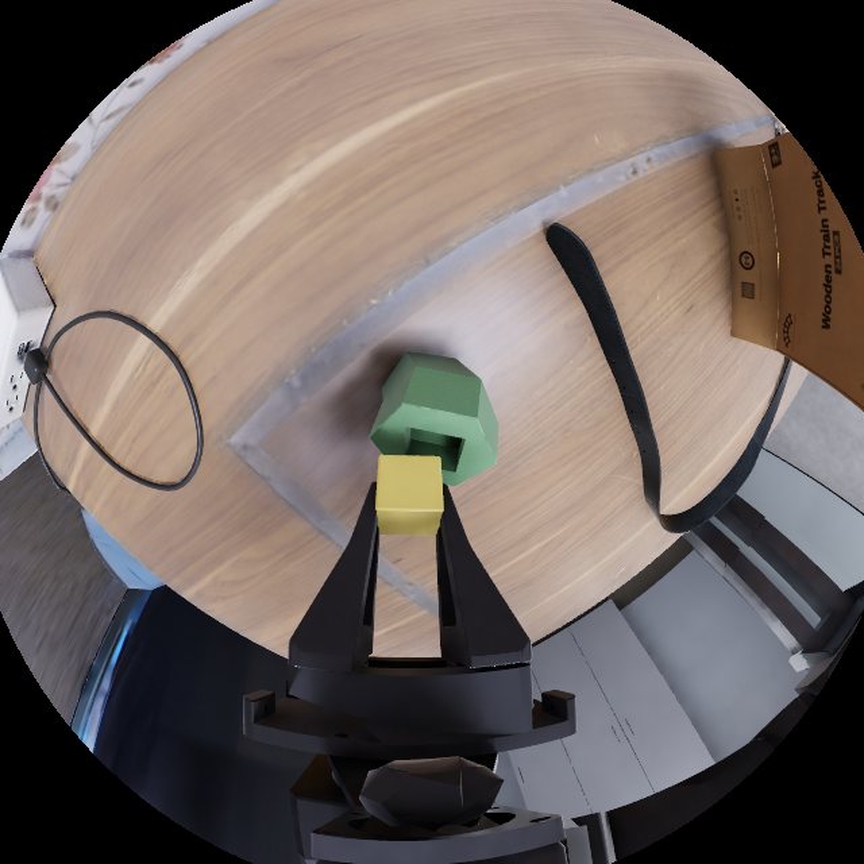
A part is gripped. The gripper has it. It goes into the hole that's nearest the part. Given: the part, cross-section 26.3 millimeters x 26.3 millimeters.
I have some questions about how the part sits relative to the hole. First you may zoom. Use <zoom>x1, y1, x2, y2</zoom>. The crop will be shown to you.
<zoom>360, 380, 530, 550</zoom>
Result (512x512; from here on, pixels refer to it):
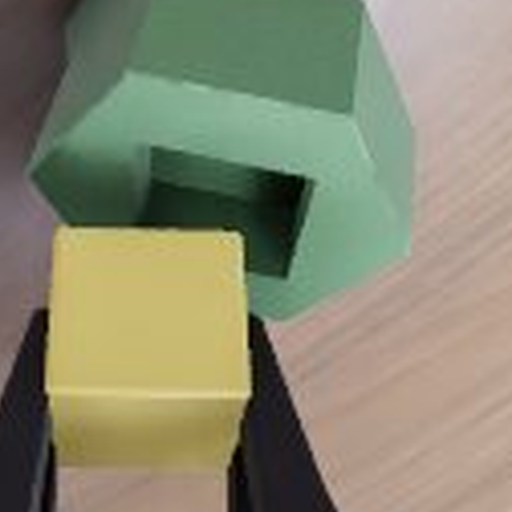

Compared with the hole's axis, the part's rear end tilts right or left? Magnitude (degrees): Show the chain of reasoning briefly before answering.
Leading end at (146, 277)
20 mm back along its center line: (145, 395)
If it were straight, that would be at (115, 392)
The difference has a component of 29.8 px right
At about 7.12 px/mm, that's 29.8 / 7.12 = 4.2 mm
Its rear end leans asin(4.2 / 20) = 12° that way, so its leading end points left
Answer: 12 degrees right

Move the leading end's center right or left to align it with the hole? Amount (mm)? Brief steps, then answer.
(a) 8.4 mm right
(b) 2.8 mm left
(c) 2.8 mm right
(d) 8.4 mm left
Leading end at (146, 277), hole at (216, 216)
Gap along the axis ≈ 14.2 mm
Pushed straight in, it lands at (165, 205)
Its miss has a component of 52.4 px left
Scale that way ≈ 6.24 px/mm
Offset = 52.4 / 6.24 = 8.4 mm
Answer: a

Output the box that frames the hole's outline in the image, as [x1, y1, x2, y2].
[129, 142, 317, 280]

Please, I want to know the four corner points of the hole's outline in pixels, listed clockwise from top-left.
(136, 142), (317, 179), (286, 280), (129, 247)

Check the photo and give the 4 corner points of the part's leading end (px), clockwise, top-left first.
(55, 223), (241, 228), (224, 322), (62, 319)

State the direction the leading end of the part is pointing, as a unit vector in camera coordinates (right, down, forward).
[-0.04, -0.77, 0.64]

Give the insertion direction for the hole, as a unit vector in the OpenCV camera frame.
[0.17, -0.74, 0.65]

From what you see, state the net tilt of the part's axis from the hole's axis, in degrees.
12
